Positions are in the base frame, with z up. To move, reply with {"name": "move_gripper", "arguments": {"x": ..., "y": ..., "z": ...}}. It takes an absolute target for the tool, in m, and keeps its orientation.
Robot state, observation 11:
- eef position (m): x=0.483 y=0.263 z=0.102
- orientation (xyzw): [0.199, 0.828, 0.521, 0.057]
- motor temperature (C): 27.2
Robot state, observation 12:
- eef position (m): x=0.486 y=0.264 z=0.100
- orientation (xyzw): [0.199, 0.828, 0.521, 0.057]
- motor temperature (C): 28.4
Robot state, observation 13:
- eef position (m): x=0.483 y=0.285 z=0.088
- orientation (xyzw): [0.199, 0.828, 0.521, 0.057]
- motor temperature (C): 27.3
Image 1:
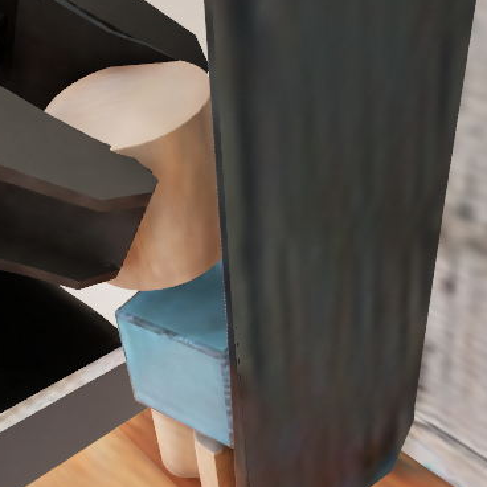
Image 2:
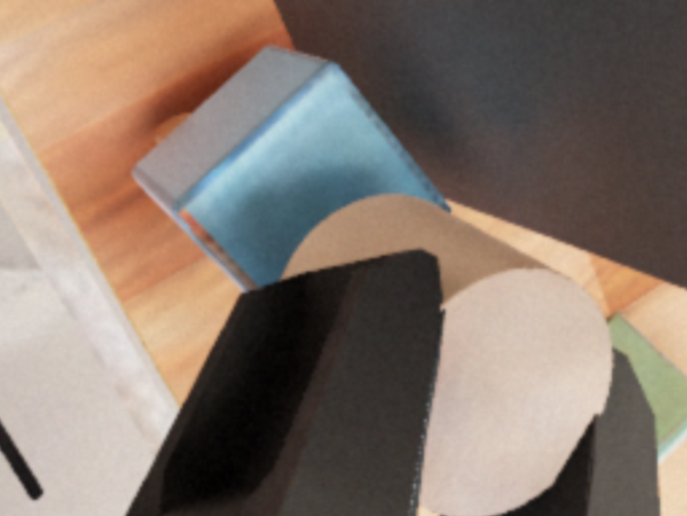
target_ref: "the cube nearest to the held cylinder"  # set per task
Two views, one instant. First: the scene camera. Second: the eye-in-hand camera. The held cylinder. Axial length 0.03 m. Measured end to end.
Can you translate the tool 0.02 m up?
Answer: {"name": "move_gripper", "arguments": {"x": 0.483, "y": 0.285, "z": 0.108}}
